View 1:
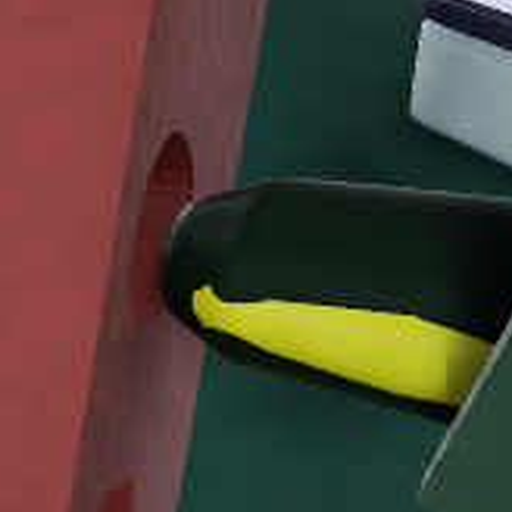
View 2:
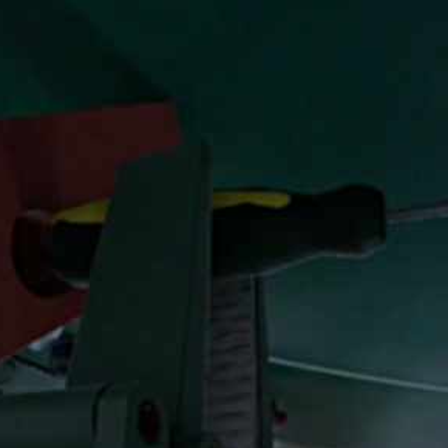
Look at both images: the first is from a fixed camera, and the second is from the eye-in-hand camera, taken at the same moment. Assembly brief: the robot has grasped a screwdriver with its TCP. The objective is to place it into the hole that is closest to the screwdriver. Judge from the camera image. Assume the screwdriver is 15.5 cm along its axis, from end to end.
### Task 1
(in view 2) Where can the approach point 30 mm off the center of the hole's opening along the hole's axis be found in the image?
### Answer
[127, 240]
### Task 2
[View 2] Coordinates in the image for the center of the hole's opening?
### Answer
[44, 254]
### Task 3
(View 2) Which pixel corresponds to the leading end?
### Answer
[51, 247]
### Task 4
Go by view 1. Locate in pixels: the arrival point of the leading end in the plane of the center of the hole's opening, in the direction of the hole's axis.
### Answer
[162, 253]
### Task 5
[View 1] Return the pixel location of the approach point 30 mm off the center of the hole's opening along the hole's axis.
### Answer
[455, 269]
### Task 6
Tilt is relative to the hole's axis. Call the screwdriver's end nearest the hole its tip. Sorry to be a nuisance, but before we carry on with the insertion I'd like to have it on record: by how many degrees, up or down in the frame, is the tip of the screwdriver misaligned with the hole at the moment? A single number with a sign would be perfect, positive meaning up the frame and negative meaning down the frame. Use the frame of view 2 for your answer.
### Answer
+5°
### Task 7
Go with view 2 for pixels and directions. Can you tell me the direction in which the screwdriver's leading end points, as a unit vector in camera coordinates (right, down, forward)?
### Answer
[-0.90, 0.14, 0.42]
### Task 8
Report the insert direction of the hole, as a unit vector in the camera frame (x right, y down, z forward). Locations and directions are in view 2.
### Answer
[-0.85, 0.23, 0.47]
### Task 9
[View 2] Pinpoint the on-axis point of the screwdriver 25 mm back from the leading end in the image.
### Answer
[124, 242]
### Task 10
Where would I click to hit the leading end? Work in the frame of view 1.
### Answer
[171, 254]
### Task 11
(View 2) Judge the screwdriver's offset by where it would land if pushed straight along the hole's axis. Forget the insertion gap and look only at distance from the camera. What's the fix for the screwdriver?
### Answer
Move it toward the camera.
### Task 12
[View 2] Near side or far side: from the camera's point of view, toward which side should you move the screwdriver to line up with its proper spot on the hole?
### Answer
Near side
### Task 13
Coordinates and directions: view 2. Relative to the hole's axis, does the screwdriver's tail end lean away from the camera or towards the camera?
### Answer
away
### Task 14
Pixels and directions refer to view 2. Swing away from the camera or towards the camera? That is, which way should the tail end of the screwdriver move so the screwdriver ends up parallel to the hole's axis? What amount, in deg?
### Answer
4° towards
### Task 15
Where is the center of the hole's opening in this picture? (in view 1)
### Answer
[163, 233]
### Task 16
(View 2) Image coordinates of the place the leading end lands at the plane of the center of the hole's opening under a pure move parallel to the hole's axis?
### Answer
[48, 248]
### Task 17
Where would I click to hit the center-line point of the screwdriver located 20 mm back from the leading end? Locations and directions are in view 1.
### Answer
[351, 289]
